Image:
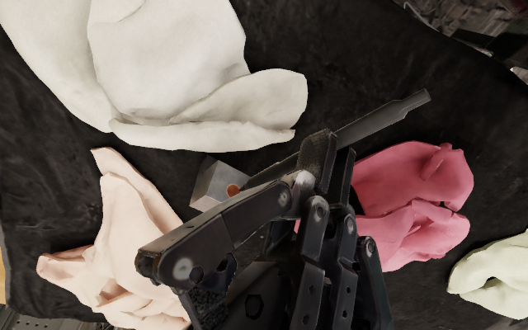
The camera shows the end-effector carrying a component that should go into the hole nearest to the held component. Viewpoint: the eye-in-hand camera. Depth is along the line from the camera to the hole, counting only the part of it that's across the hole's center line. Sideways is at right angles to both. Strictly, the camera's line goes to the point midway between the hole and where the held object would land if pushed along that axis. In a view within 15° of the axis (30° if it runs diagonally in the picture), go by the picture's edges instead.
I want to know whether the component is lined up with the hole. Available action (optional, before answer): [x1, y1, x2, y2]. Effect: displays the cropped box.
[200, 140, 300, 240]
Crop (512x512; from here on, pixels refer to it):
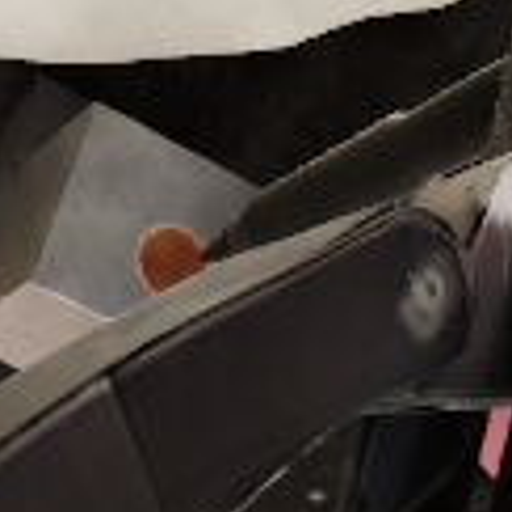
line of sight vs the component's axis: 40 degrees
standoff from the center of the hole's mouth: 8.4 mm
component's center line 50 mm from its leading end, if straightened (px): [385, 157]
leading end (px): [203, 258]
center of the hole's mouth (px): [172, 263]
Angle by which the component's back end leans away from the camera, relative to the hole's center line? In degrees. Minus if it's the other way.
+7
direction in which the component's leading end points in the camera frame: [-0.63, 0.36, 0.68]
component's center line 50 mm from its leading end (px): [417, 148]
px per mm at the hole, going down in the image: 6.1
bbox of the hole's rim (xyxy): [139, 227, 205, 299]
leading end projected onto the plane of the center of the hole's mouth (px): [179, 272]
